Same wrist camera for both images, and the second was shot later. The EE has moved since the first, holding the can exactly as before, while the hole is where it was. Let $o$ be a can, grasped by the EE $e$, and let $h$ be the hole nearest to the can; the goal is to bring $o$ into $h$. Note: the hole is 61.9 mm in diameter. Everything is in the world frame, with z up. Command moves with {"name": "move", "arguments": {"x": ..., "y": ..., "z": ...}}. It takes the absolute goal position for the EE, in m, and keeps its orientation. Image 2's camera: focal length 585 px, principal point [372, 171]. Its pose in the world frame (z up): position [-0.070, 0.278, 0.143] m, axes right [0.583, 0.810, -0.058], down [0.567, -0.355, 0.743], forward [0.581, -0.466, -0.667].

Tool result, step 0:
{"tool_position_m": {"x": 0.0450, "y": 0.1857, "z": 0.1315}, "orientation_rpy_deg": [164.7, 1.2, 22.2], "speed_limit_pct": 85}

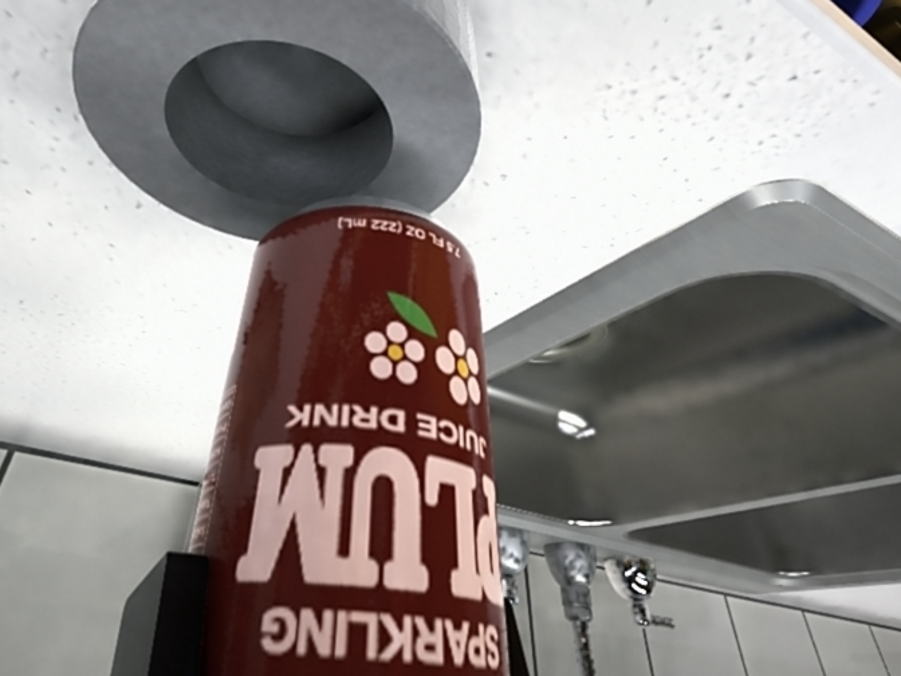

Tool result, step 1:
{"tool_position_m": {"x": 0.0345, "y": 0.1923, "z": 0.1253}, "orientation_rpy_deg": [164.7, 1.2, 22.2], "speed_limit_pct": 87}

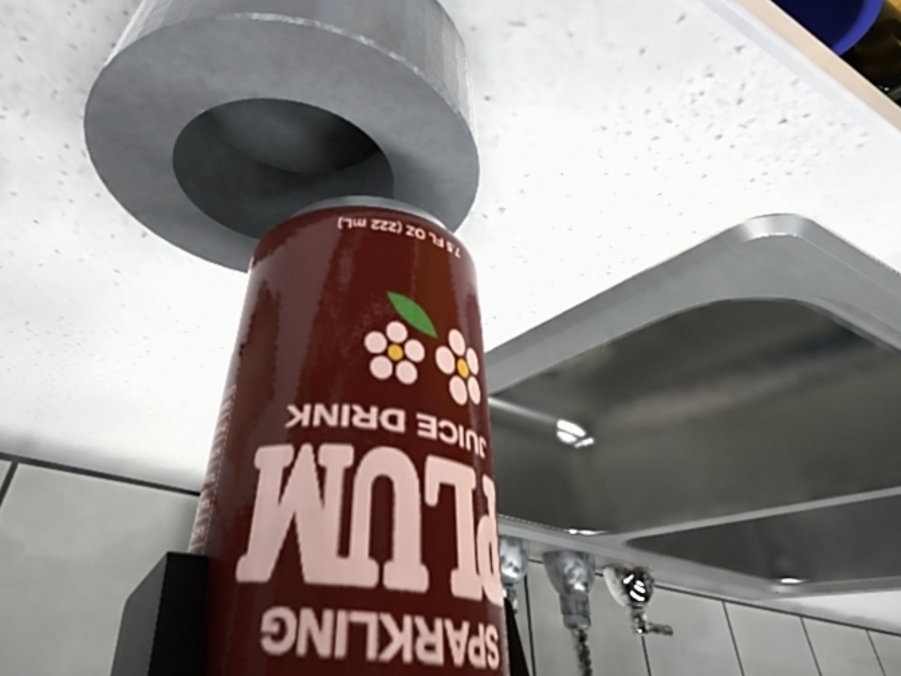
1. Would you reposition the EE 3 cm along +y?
{"name": "move", "arguments": {"x": 0.0345, "y": 0.2223, "z": 0.1253}}

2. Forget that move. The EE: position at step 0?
{"x": 0.0450, "y": 0.1857, "z": 0.1315}

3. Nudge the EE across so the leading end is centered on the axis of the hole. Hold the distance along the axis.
{"name": "move", "arguments": {"x": 0.0168, "y": 0.1752, "z": 0.1253}}
